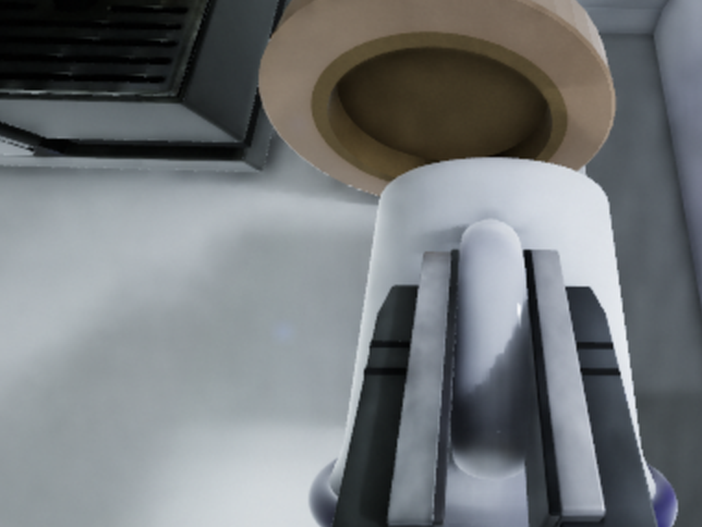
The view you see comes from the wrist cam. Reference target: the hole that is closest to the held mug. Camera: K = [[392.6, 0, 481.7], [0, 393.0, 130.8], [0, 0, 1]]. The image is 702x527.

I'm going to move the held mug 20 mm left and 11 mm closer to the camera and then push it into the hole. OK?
Not yet. Tilt the held mug's tail end 9° closer to the camera, pivoting on its leading end. Then make that move, and slide it straight in.
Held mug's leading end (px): (492, 196)
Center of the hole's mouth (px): (441, 131)
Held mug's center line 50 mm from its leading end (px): (492, 352)
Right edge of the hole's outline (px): (550, 136)
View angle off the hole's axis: 53°
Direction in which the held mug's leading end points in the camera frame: [0.02, -0.88, 0.47]

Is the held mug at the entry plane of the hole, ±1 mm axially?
No
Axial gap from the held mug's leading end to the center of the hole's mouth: 21 mm
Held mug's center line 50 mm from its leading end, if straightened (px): (493, 350)
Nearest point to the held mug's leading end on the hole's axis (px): (437, 180)
